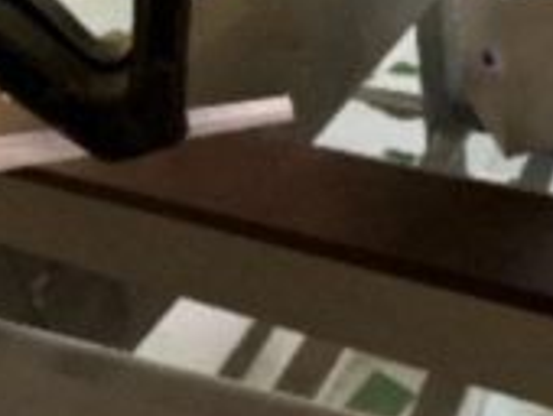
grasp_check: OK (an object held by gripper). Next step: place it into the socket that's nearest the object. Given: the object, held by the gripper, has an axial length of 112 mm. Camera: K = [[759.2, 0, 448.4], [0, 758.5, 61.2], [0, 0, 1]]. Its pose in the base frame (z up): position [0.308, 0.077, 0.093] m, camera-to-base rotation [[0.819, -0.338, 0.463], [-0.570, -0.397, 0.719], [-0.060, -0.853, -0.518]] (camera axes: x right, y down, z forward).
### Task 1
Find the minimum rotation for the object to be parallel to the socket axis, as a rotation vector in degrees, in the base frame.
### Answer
[-1, -4, 0]

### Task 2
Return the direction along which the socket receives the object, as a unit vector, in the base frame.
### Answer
[0.96, -0.28, 0.00]

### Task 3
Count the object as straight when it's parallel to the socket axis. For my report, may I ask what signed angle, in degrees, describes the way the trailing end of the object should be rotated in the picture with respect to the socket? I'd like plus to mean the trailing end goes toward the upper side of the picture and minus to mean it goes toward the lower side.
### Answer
-4°

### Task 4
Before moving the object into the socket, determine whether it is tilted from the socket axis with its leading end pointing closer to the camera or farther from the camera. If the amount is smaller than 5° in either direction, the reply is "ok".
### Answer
ok

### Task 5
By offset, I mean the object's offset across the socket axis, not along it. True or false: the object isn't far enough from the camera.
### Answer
False

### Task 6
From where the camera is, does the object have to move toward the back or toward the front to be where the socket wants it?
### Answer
front

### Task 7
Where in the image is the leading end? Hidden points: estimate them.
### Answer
[291, 107]

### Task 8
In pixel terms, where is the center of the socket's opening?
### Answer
[489, 63]

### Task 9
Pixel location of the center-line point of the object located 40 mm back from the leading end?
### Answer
[48, 146]

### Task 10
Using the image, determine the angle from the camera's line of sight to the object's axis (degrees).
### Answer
86°

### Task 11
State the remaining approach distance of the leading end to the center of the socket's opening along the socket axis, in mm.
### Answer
37.4 mm

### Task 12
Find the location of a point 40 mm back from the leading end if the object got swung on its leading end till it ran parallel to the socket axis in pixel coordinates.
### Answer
[54, 161]

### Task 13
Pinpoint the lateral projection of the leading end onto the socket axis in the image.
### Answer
[291, 108]

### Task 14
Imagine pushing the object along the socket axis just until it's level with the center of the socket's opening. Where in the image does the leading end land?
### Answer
[484, 63]
